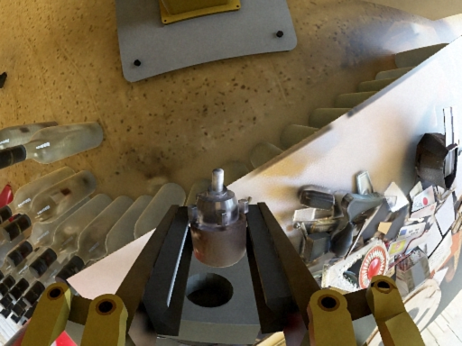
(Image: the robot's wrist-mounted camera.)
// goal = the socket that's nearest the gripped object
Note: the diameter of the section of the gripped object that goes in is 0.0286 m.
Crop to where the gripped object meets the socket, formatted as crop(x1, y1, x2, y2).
crop(60, 66, 340, 346)
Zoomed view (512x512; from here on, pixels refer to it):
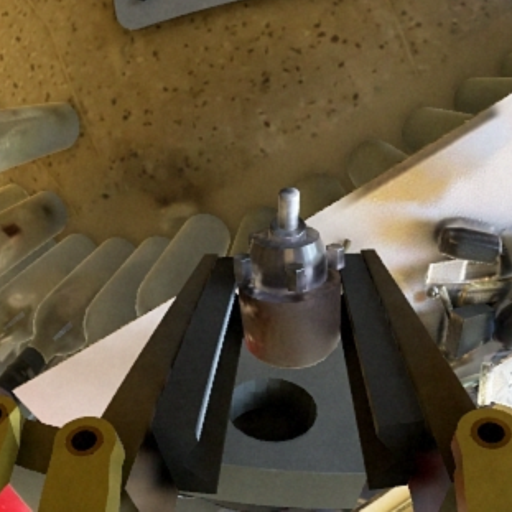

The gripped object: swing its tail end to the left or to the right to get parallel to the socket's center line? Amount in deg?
Right, 8.1°

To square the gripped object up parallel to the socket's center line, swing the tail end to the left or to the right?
Right

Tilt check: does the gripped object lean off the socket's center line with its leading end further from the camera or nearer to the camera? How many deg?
Further, 0.9°

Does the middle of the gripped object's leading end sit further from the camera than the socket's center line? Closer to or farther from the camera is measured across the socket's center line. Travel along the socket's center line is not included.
No

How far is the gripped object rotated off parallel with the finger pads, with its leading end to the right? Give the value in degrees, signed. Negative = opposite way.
0.7

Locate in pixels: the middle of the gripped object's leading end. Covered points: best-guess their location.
(292, 341)

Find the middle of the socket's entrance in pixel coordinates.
(271, 407)

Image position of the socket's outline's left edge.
(226, 401)

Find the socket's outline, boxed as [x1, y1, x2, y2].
[226, 377, 317, 441]

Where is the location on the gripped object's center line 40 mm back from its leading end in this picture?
(285, 218)

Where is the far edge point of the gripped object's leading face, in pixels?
(294, 316)

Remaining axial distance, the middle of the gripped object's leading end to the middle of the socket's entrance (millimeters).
38.3 mm

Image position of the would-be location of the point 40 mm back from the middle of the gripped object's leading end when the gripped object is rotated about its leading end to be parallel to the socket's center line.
(306, 219)

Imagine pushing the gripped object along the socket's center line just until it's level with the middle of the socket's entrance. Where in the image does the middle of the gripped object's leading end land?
(283, 422)
